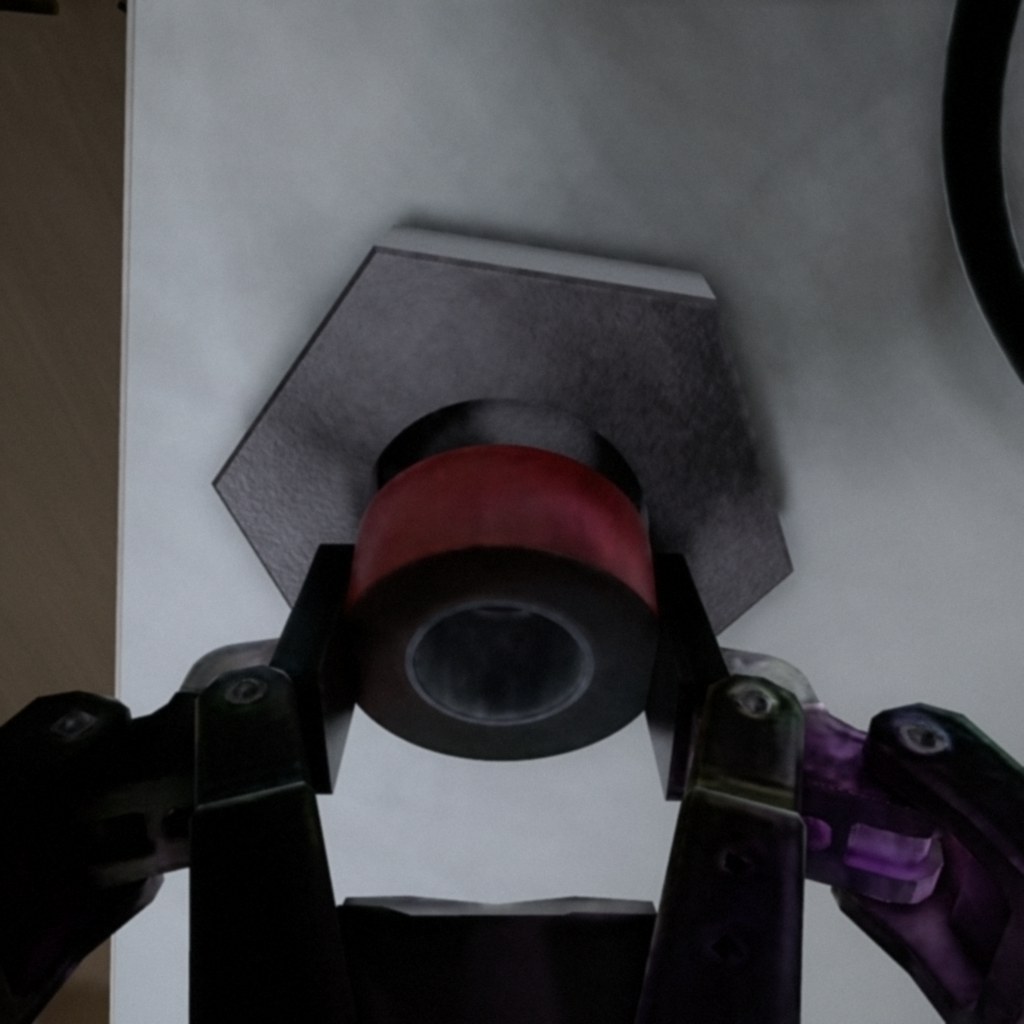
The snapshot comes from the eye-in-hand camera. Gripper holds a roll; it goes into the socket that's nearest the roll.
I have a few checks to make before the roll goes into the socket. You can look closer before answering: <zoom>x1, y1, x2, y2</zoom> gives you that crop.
<zoom>210, 220, 820, 830</zoom>
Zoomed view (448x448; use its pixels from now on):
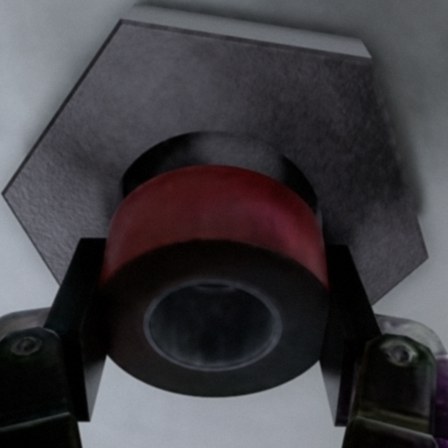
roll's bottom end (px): (215, 249)
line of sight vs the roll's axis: 43 degrees
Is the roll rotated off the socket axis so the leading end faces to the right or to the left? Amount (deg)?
4 degrees left
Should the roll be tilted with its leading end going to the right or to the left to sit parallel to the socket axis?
right
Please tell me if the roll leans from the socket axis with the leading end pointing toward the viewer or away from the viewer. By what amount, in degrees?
10 degrees toward
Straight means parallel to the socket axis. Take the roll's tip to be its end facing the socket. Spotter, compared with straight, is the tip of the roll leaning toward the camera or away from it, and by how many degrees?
Toward the camera, 10°
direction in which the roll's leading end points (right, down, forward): [0.01, -0.64, 0.77]
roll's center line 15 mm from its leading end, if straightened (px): (211, 285)
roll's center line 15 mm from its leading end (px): (214, 294)
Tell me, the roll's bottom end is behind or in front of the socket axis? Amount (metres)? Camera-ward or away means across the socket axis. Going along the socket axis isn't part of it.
0.0001 m behind
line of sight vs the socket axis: 31 degrees
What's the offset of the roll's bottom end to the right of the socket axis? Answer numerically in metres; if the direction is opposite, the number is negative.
0.0004
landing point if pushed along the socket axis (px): (218, 227)
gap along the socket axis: 0.0103 m
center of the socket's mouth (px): (216, 227)
